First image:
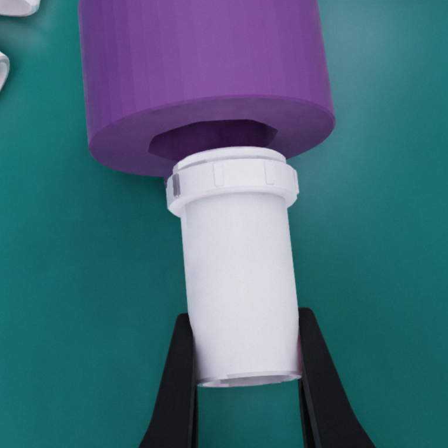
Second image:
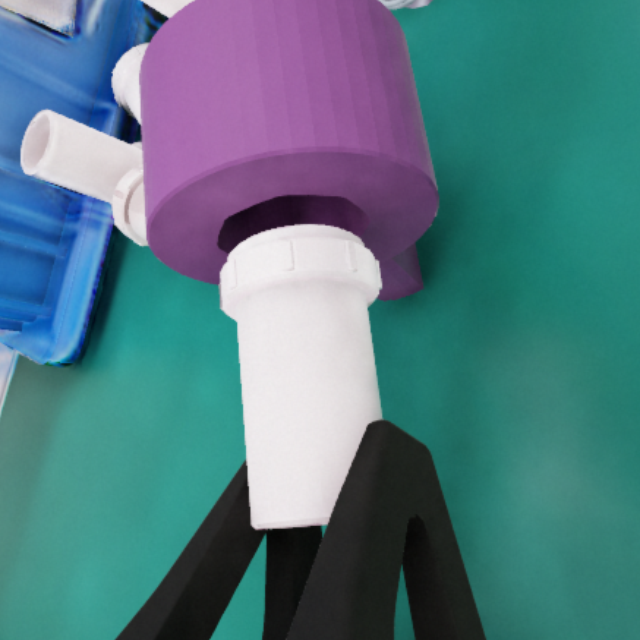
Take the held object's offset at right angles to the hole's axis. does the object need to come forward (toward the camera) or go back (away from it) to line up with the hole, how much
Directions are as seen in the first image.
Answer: back, 3.9 mm
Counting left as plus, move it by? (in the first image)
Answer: 3.4 mm
